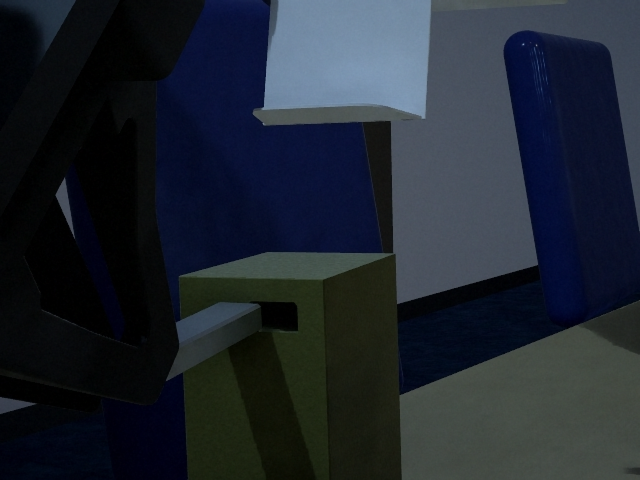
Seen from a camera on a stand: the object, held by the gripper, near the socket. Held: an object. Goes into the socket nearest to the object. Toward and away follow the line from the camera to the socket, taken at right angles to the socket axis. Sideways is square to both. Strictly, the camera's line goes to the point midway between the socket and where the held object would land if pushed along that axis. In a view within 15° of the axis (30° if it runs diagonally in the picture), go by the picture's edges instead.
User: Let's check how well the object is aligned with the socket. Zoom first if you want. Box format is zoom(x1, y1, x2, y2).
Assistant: zoom(160, 220, 340, 400)
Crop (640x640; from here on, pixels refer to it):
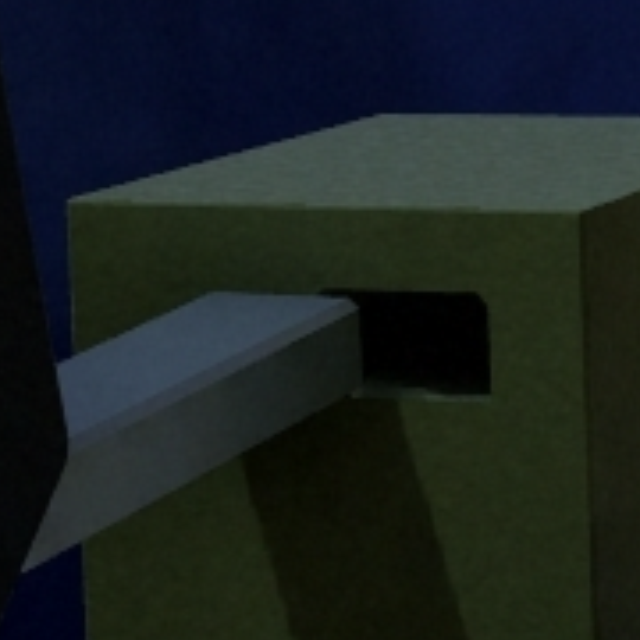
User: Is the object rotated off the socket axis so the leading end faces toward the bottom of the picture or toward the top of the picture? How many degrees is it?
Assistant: 3° up
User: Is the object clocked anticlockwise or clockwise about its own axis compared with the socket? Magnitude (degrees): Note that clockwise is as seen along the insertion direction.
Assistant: 1° clockwise
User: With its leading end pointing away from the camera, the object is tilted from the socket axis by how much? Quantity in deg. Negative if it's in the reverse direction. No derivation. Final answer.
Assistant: -2
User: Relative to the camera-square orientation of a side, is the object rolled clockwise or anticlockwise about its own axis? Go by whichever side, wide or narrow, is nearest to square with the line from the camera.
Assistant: Clockwise
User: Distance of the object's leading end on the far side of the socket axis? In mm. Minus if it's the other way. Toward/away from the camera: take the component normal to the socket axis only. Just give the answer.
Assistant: 7.6
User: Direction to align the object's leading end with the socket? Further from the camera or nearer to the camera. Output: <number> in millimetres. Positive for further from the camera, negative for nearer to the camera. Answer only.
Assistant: -7.6
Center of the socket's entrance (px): [400, 344]
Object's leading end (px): [282, 338]
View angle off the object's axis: 30°
